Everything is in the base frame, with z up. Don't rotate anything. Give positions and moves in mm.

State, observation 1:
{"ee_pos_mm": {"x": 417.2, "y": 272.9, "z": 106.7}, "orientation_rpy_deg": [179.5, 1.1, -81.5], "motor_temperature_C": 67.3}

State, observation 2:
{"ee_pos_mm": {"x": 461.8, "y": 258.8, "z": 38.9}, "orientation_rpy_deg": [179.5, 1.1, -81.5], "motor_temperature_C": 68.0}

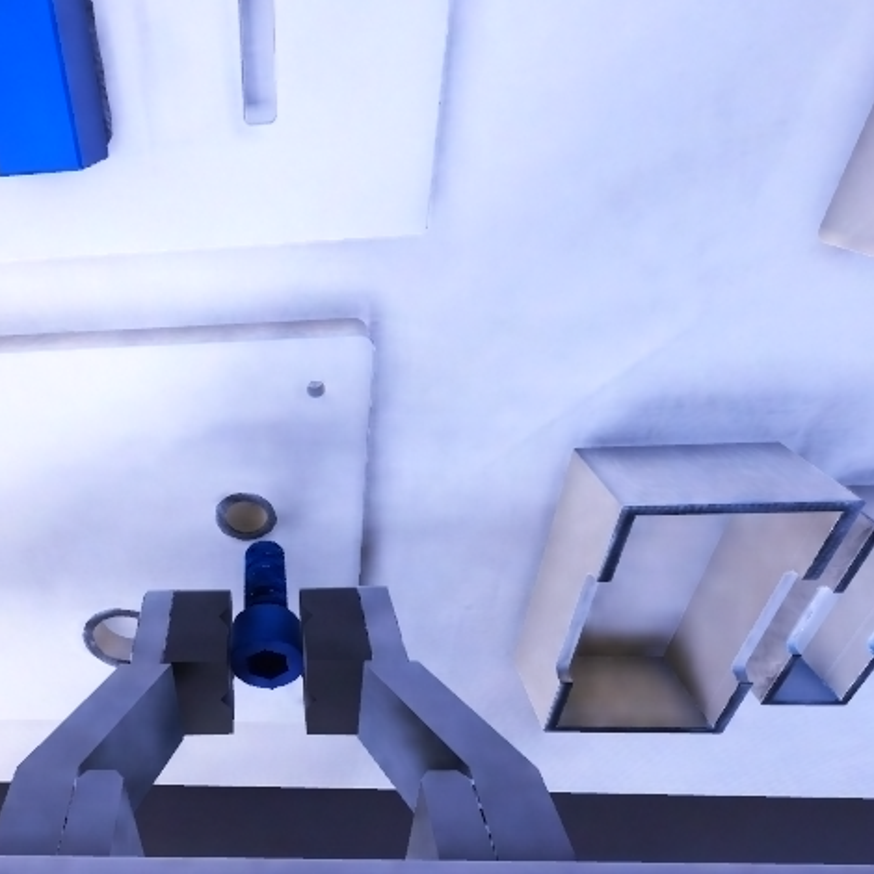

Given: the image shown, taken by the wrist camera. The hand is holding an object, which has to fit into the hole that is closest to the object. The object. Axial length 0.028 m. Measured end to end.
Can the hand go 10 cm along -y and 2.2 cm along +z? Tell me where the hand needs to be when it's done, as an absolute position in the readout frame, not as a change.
{"x": 461.8, "y": 158.8, "z": 60.9}
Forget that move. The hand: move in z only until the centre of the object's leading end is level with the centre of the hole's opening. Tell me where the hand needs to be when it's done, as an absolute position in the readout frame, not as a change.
{"x": 461.8, "y": 258.8, "z": 31.8}
